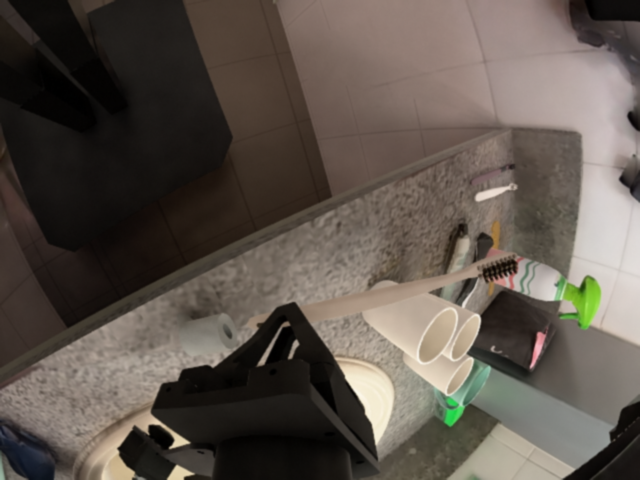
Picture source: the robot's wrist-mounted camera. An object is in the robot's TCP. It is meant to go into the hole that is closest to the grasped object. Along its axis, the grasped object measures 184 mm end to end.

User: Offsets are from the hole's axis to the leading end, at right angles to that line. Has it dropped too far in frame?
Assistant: No
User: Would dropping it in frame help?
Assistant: Yes
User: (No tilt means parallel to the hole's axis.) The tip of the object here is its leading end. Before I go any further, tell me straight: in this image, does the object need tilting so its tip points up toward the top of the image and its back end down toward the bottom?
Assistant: No
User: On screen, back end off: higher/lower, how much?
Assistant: Lower, 3°
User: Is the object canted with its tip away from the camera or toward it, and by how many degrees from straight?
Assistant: Tip away from the camera, 10°
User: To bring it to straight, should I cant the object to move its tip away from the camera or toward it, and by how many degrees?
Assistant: Tip toward the camera, 10°
